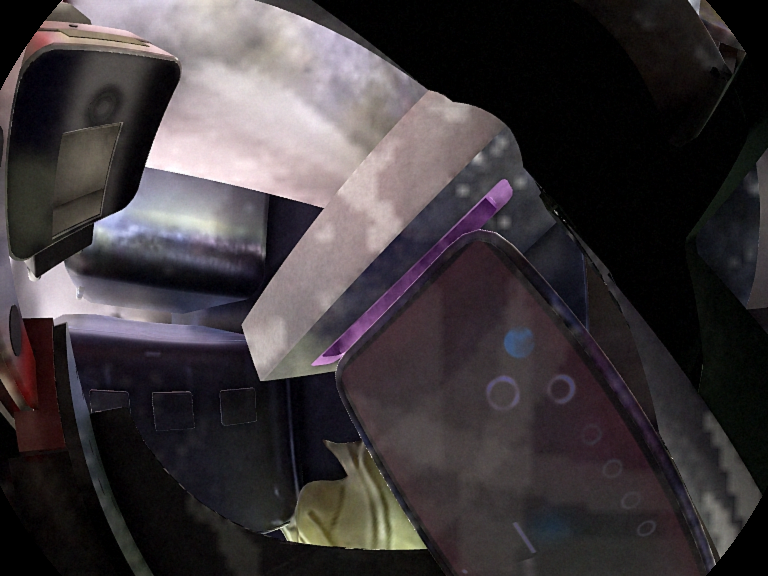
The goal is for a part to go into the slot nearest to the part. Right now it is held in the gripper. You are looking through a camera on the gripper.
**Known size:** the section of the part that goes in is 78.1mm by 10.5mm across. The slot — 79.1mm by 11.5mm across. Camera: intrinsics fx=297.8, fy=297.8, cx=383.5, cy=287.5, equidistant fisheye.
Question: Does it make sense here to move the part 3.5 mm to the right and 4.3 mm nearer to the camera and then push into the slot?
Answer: Not yet. Tilt the part's tail end 3.6 degrees further from the camera, pivoting on its leading end. Then make that move, and push it straight in.
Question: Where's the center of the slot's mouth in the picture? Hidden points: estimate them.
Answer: [402, 289]
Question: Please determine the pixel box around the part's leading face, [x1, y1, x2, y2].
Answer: [334, 227, 474, 360]
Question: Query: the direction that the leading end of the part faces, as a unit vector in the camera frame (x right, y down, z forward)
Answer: [-0.47, -0.73, 0.49]
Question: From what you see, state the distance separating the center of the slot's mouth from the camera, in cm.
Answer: 9.5 cm
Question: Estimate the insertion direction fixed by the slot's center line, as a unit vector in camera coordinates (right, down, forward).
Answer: [-0.48, -0.76, 0.43]
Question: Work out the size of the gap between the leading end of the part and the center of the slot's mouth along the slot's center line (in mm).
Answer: 1.8 mm
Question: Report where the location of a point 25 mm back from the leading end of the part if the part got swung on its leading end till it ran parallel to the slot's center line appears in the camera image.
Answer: [439, 368]
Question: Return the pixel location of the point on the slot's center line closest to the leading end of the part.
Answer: [405, 294]
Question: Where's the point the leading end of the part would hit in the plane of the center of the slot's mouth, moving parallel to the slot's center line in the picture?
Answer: [396, 300]
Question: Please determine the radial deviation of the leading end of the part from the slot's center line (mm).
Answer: 5.5 mm
